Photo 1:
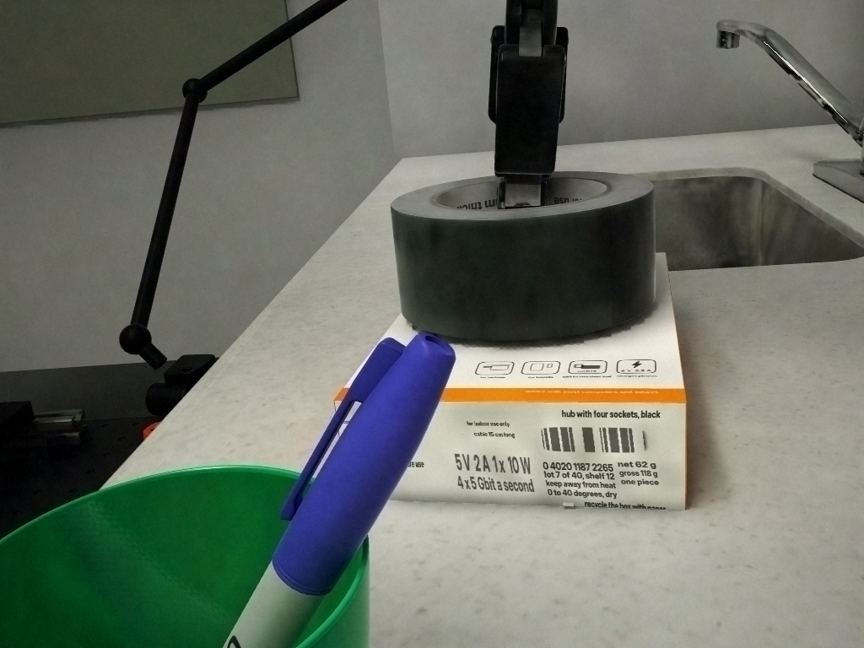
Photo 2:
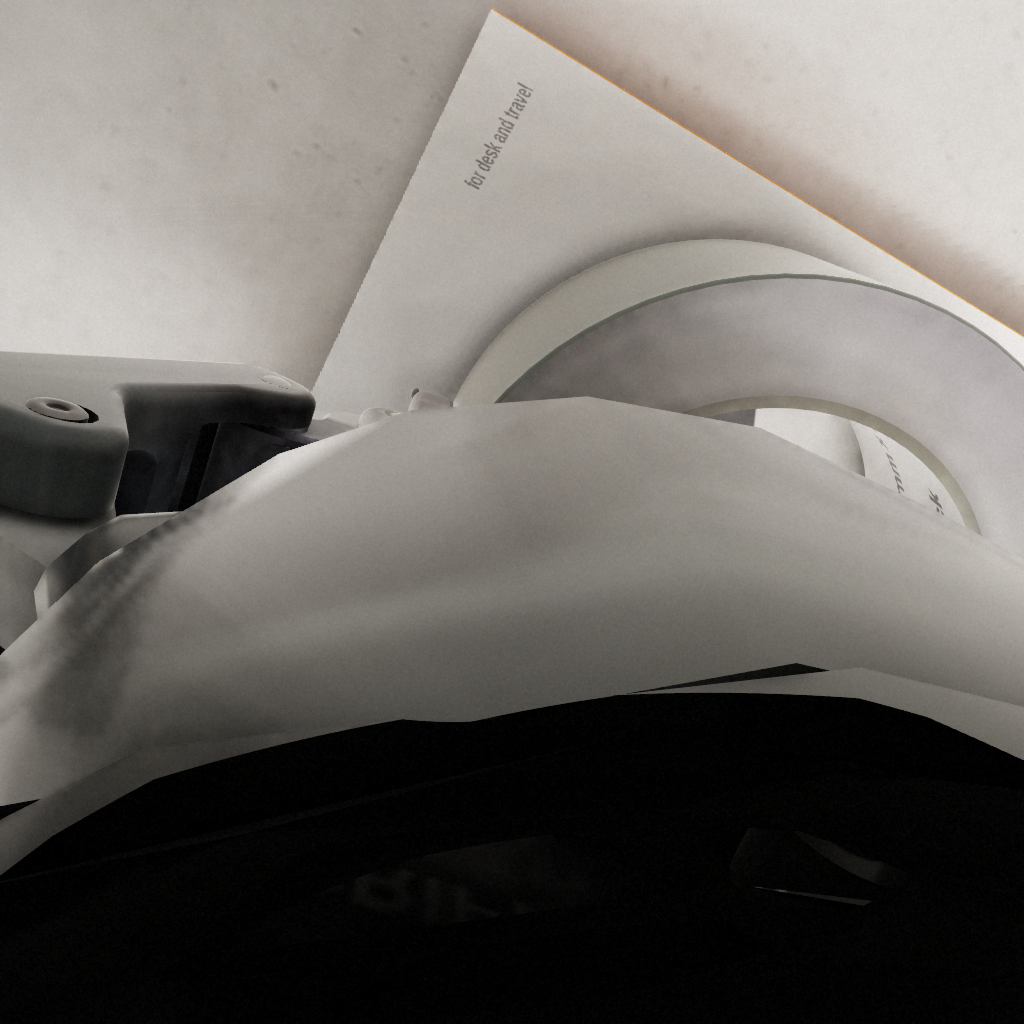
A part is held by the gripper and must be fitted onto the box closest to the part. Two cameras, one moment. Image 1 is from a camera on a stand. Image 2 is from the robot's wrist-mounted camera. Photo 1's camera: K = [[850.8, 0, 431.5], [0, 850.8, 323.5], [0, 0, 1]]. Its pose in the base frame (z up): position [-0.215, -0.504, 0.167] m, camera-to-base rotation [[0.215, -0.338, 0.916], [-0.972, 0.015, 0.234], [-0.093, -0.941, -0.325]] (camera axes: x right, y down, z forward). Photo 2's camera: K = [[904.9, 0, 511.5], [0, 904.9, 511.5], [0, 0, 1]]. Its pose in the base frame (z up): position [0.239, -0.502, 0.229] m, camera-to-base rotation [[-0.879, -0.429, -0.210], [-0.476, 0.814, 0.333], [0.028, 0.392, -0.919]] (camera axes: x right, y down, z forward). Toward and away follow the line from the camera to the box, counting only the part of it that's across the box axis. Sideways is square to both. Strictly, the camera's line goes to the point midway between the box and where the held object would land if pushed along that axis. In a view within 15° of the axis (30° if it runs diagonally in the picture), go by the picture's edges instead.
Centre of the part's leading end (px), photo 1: (525, 298)
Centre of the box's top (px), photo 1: (531, 312)
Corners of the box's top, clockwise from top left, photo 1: (440, 259), (666, 252), (688, 402), (331, 400)
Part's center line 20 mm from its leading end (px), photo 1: (523, 257)
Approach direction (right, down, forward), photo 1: [0.09, 0.94, 0.32]
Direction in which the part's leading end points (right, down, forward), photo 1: [0.09, 0.95, 0.31]
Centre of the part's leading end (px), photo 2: (692, 512)
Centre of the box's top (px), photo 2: (736, 514)
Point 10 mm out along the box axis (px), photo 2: (748, 532)
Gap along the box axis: 3.1 mm
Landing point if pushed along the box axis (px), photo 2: (690, 506)
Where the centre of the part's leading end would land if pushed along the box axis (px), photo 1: (526, 304)

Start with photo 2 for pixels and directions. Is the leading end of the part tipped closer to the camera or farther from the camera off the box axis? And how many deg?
1° farther

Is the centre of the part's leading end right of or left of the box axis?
Left

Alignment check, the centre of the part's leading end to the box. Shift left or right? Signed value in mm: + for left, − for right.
-8.0

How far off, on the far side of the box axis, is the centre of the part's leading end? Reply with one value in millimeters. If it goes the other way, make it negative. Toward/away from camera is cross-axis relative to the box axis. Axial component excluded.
-7.5

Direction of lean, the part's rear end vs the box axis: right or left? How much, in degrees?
0°
